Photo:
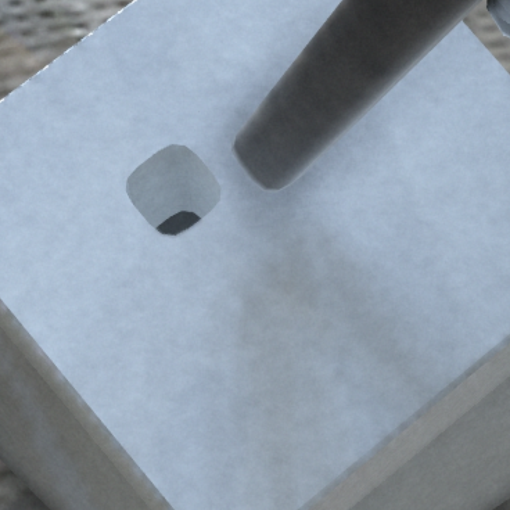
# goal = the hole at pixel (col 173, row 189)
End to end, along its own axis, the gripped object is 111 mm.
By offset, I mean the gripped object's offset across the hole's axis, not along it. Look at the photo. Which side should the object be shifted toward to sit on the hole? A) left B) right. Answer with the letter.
A

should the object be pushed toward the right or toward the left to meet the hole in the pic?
toward the left

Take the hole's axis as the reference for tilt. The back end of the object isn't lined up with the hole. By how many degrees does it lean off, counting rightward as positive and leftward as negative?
+11°

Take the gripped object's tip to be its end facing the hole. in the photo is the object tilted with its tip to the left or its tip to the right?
left

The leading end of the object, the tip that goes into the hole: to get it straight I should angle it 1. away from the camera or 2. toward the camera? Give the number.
2

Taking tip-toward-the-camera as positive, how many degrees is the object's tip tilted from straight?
-5 degrees
